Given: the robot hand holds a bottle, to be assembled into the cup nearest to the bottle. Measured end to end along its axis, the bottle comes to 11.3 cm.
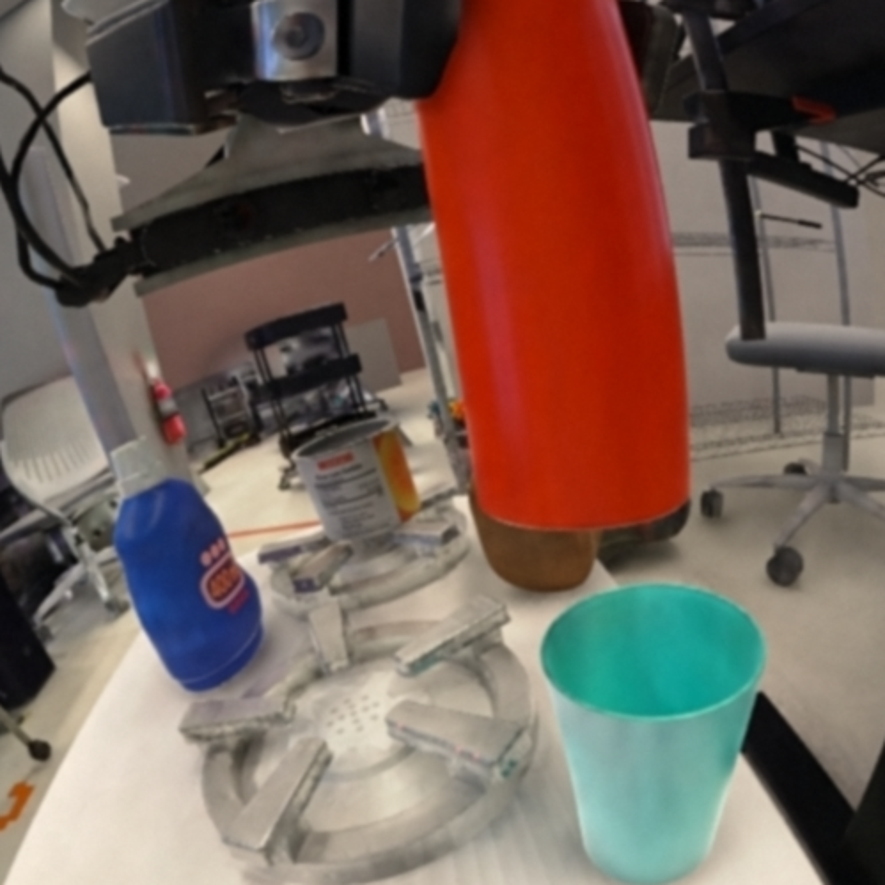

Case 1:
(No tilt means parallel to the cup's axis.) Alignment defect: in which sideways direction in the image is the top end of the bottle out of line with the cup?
Right
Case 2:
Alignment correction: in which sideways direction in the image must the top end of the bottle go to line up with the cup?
Left
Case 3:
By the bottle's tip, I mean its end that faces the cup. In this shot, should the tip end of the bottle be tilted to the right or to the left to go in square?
It should be tilted to the right.
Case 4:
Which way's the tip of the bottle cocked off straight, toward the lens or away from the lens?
Toward
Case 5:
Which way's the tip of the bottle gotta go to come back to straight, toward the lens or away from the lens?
Away
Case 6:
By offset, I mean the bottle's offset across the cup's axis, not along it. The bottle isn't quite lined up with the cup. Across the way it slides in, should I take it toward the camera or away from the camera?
away
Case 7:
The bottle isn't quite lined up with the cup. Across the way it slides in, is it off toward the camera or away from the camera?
toward
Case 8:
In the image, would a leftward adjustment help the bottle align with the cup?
No
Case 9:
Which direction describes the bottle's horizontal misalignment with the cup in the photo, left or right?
Left
